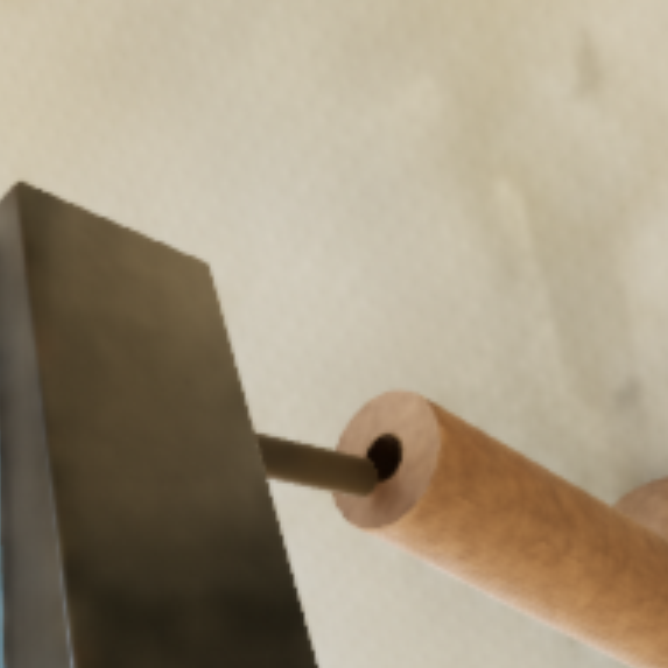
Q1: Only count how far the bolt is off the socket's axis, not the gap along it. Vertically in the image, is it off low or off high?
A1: Low
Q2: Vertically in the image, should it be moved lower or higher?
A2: Higher
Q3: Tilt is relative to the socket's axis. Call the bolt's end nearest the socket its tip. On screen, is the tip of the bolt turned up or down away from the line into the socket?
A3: up
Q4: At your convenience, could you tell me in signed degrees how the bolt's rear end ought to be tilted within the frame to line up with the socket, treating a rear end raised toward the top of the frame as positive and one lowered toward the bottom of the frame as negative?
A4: +10.8°
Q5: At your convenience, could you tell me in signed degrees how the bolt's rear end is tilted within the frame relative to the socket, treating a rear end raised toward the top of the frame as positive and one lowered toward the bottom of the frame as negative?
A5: -10.8°
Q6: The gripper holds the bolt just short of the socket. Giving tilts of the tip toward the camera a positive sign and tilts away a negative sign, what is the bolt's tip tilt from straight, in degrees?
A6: -5.6°
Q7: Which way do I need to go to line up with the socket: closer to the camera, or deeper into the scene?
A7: Deeper into the scene.
